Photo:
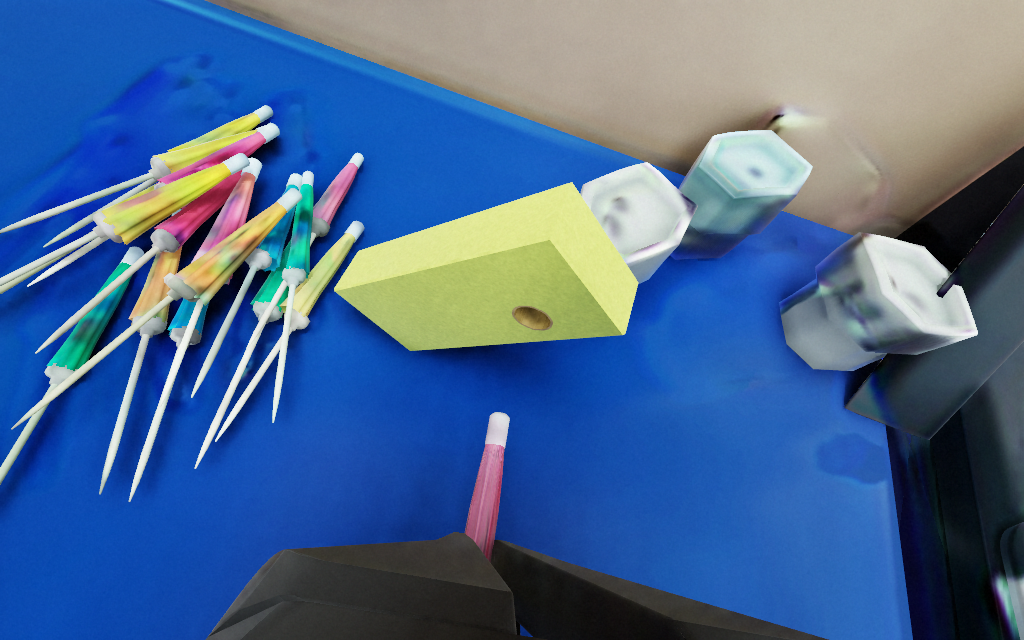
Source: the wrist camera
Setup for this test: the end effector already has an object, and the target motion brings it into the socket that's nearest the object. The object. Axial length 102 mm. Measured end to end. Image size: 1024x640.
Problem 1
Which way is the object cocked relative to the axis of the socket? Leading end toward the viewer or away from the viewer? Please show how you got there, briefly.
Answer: If it were straight, the object would be seen about 71° from end-on
It's seen about 73° from end-on
Its tail end leans 73 - 71 = 2° away from the viewer, so its leading end points toward the viewer
Answer: Toward
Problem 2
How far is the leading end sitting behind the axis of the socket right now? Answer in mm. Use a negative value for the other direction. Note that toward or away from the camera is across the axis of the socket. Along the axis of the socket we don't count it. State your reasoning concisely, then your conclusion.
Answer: Leading end at [500, 413], socket at [532, 318]
Gap along the axis ≈ 29.1 mm
Pushed straight in, it lands at [535, 319]
Its miss has a component of 0.4 px toward the viewer
Scale that way ≈ 1.81 px/mm
Offset = 0.4 / 1.81 = 0.2 mm
Answer: -0.2
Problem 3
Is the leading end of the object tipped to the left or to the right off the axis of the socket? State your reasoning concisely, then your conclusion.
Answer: Leading end at [500, 413]
20 mm back along its center line: [486, 496]
If it were straight, that would be at [471, 492]
The difference has a component of 15.4 px to the right
At about 4.35 px/mm, that's 15.4 / 4.35 = 3.5 mm
Its tail end leans asin(3.5 / 20) = 10° that way, so its leading end points to the left
Answer: Left
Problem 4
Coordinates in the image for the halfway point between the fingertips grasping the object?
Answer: [472, 566]
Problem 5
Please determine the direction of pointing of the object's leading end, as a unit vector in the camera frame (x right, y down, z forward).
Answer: [0.16, -0.87, 0.46]
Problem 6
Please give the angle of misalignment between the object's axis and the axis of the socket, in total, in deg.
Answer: 10°
